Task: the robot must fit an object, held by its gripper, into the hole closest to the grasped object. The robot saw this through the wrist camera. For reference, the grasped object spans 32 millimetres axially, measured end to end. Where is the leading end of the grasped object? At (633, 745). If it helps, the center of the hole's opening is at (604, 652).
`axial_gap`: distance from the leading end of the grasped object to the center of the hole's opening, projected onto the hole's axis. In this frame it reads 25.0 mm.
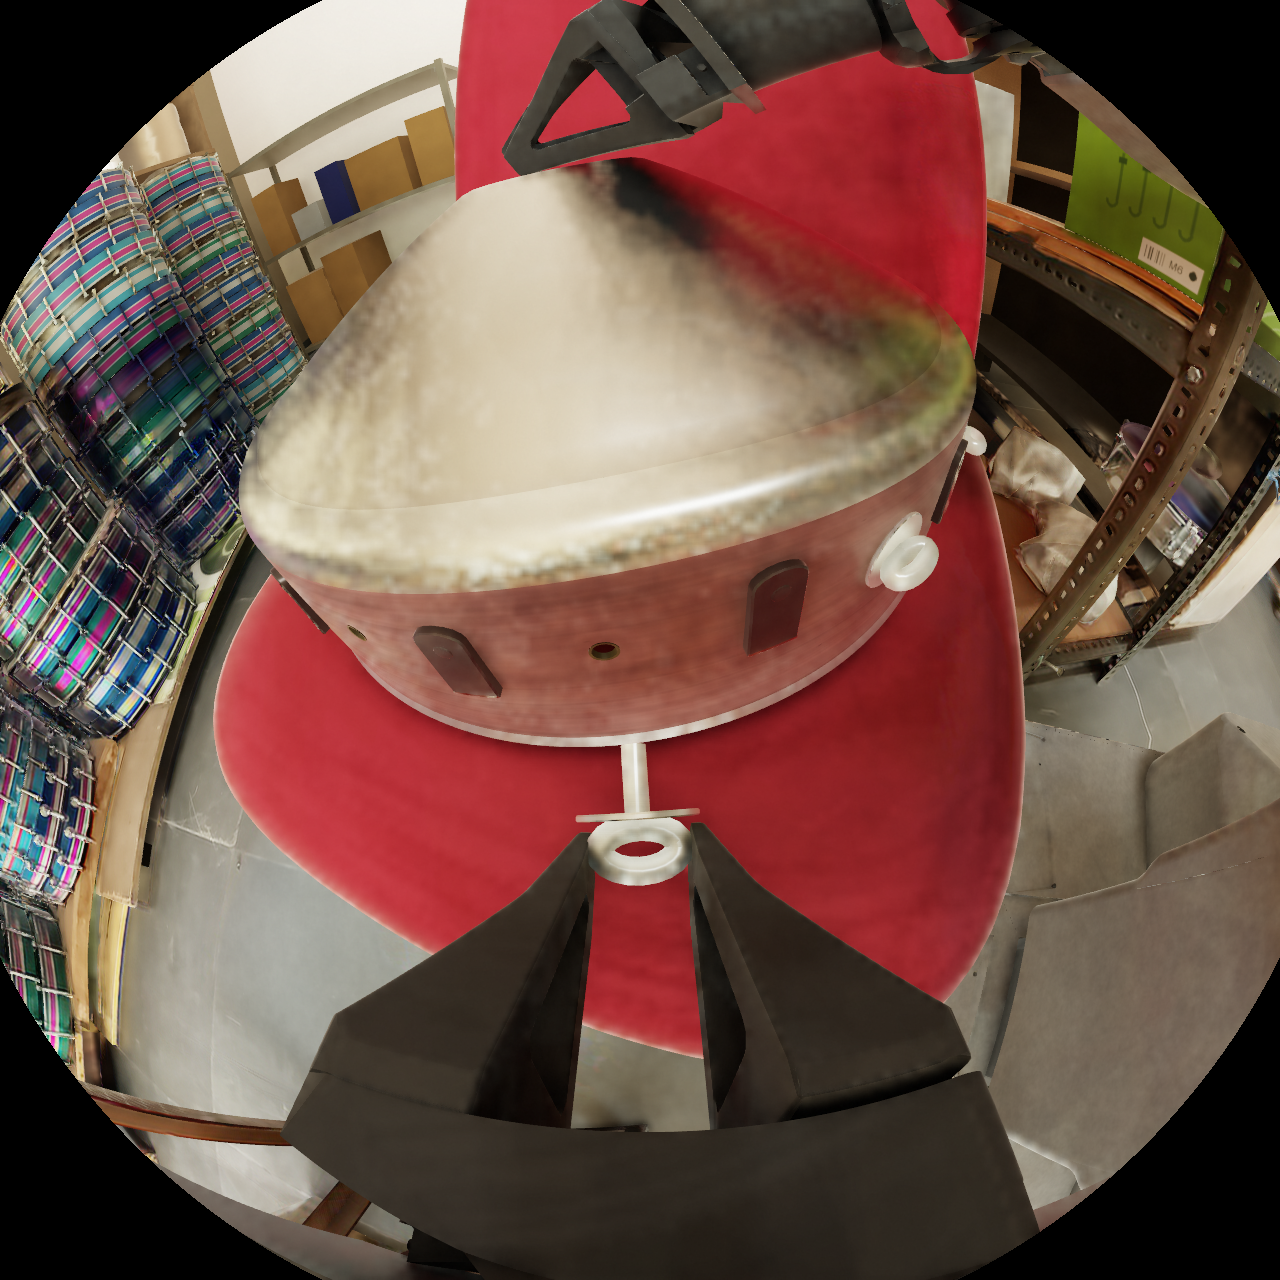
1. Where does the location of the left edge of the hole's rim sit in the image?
(591, 653)
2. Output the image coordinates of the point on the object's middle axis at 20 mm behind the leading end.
(638, 833)
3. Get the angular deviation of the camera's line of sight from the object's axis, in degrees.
82.0
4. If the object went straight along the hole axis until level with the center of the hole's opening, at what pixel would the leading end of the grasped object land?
(625, 652)
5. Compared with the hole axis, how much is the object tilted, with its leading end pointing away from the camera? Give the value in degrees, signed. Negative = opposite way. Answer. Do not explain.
-14.0
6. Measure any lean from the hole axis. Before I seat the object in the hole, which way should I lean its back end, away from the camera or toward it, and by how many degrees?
Toward the camera, by 14.0 degrees.
